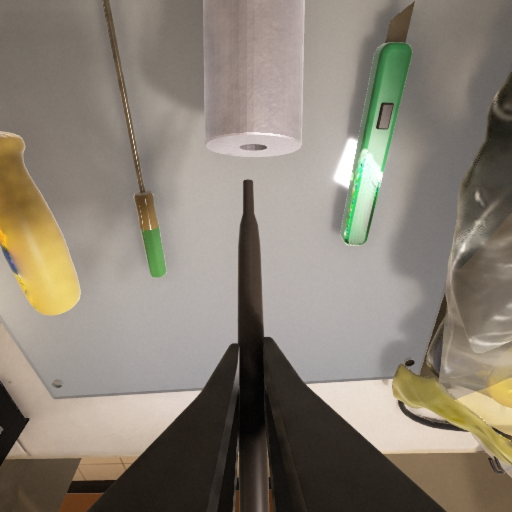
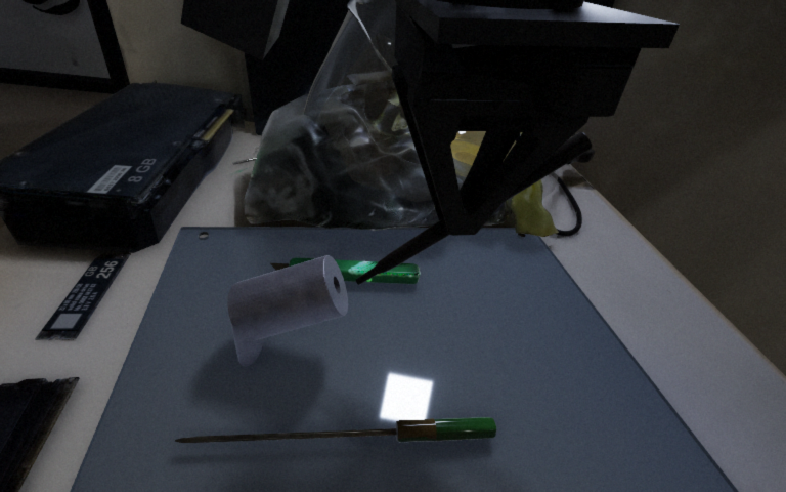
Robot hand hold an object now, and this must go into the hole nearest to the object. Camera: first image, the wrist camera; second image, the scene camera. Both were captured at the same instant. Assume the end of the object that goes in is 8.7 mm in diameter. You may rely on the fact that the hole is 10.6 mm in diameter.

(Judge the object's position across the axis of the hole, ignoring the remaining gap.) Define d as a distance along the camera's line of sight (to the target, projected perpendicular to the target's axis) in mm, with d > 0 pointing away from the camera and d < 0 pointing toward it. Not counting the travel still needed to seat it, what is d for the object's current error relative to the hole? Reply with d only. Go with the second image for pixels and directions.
-1.2

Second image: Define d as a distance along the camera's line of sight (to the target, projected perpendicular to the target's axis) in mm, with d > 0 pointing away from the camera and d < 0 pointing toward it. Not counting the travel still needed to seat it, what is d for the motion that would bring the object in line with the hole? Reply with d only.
1.2

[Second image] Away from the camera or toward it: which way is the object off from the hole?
toward

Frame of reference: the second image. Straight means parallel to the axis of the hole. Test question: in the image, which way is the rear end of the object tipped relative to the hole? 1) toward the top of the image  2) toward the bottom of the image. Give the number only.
1

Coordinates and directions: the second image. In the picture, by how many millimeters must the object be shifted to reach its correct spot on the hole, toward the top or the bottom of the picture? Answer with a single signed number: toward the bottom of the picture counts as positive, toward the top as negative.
-1.6 mm

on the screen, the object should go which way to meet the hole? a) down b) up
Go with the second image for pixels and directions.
b

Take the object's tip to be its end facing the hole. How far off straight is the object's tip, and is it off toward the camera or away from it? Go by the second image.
12°, away from the camera

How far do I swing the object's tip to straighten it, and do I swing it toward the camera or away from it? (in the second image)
12°, toward the camera

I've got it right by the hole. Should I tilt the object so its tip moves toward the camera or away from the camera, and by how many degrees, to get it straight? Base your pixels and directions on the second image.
Tip toward the camera, 12°
